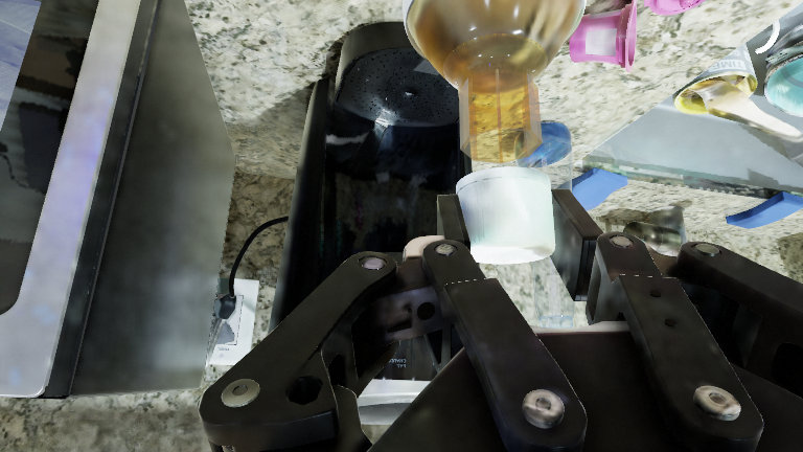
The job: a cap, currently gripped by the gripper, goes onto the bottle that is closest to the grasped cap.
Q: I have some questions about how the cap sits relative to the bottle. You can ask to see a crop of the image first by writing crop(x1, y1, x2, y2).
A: crop(370, 110, 580, 320)
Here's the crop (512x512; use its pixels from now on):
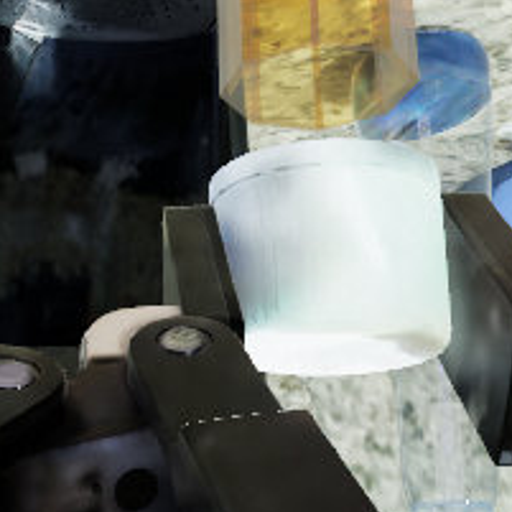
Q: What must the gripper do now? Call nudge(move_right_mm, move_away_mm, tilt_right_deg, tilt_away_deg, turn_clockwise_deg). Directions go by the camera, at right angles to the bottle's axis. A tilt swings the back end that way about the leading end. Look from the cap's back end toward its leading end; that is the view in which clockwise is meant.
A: nudge(0.1, -8.1, 0, -1, 0)
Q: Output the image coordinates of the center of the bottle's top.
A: (317, 88)
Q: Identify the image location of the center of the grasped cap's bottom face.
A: (321, 182)
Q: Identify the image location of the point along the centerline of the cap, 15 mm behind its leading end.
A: (325, 284)
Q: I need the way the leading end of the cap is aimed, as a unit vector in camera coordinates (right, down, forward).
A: [0.03, -0.95, 0.30]
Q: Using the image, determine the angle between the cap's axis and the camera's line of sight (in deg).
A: 67.9
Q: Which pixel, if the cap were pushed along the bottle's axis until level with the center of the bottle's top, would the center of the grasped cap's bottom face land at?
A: (318, 114)
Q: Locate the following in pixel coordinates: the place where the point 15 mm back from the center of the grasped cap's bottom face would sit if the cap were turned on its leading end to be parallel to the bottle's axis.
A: (326, 284)
